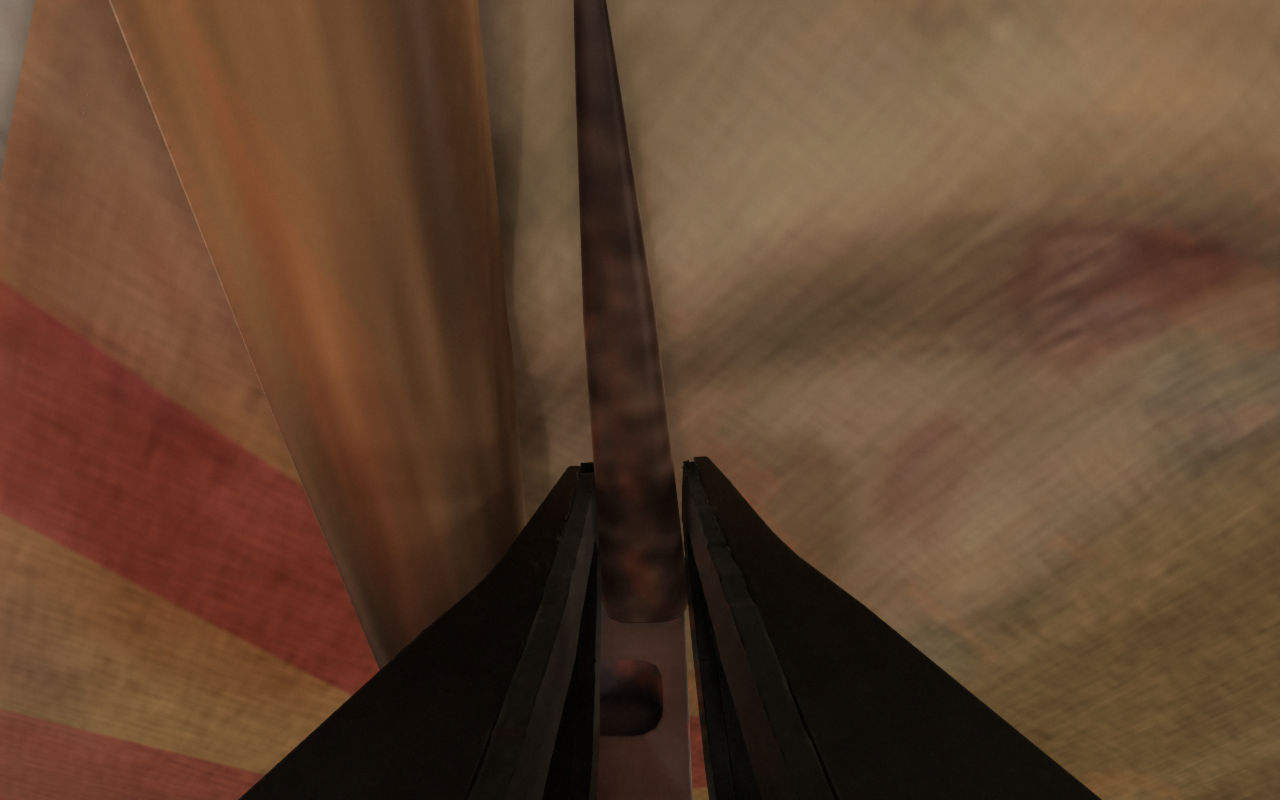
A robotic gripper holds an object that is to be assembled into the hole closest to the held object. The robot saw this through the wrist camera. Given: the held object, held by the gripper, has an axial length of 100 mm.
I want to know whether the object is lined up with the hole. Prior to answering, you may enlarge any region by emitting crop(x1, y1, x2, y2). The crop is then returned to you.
crop(280, 210, 870, 800)
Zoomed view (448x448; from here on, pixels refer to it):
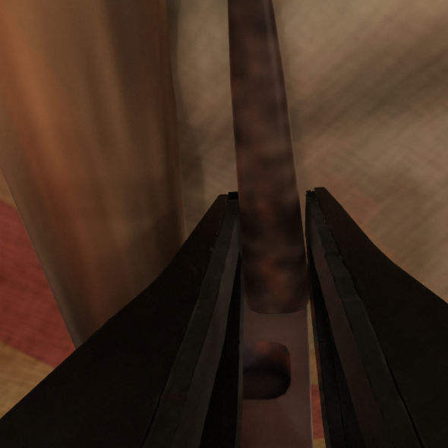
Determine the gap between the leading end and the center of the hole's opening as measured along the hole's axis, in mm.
33.9
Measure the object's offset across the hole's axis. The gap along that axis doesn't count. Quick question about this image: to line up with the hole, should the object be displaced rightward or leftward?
It should be displaced leftward.
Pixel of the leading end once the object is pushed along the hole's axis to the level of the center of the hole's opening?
(285, 371)
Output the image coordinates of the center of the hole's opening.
(258, 368)
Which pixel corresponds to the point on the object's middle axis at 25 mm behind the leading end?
(270, 207)
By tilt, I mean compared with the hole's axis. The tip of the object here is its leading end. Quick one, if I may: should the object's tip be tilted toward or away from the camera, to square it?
Away
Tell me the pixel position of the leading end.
(278, 291)
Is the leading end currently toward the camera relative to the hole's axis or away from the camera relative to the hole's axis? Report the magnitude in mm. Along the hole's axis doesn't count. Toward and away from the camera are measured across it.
2.1 mm toward
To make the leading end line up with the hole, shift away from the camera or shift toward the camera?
away
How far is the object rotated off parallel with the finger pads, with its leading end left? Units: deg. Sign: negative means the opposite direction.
-3
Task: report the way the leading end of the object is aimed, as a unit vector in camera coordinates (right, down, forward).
[0.08, 0.92, 0.37]
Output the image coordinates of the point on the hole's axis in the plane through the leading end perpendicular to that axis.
(246, 289)
